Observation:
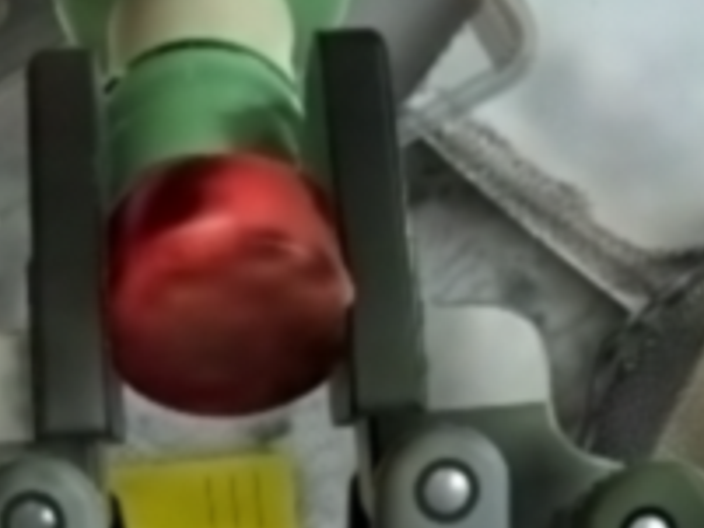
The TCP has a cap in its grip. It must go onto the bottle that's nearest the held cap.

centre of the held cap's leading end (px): (222, 246)
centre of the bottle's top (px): (202, 247)
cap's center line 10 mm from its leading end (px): (227, 317)
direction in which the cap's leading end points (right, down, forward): [-0.04, -0.61, 0.79]
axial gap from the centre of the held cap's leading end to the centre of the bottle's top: 2.8 mm
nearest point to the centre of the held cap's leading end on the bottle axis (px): (202, 262)
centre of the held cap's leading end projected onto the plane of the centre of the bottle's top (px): (221, 232)
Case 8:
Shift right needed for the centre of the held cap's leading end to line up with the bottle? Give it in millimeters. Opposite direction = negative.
-2.0
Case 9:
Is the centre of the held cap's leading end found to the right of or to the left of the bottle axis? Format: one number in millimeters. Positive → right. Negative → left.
2.0
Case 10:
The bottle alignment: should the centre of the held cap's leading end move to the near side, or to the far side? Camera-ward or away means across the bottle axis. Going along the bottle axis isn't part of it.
far side
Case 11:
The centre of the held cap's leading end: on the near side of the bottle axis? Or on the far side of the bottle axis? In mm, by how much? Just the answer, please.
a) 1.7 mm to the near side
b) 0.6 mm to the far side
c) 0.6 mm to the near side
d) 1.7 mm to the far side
a
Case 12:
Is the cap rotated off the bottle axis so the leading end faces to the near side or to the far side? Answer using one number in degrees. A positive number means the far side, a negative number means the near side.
-10
